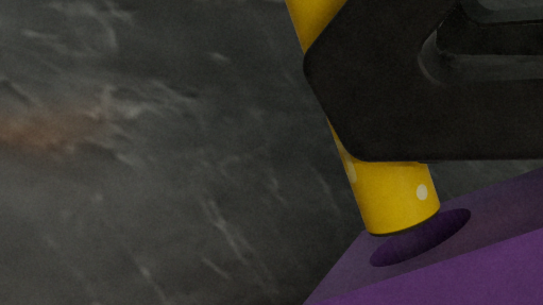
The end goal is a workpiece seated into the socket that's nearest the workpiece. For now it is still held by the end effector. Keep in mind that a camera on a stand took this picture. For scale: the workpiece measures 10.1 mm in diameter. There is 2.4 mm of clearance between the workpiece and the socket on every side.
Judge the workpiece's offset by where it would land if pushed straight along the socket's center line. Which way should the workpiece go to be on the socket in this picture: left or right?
right
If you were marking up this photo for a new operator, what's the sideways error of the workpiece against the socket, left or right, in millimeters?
Left, 1 mm
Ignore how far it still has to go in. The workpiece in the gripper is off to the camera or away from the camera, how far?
To the camera, 3 mm.
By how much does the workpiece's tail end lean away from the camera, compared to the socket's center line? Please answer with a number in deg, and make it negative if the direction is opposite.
-3
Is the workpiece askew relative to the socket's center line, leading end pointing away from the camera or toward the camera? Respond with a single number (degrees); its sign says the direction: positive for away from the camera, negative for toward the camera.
3
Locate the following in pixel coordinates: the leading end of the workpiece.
(406, 226)
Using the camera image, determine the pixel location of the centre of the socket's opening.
(419, 237)
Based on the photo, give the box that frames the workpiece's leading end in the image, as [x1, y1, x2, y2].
[369, 209, 443, 243]
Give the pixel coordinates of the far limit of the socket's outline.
(413, 224)
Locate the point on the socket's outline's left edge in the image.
(369, 263)
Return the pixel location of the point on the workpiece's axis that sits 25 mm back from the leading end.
(343, 44)
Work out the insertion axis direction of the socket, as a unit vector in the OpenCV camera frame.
[0.46, 0.84, 0.30]
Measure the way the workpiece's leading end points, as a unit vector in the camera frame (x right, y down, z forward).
[0.33, 0.87, 0.36]
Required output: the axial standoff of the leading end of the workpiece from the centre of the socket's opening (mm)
3 mm
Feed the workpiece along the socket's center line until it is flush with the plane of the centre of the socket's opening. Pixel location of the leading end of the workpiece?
(416, 246)
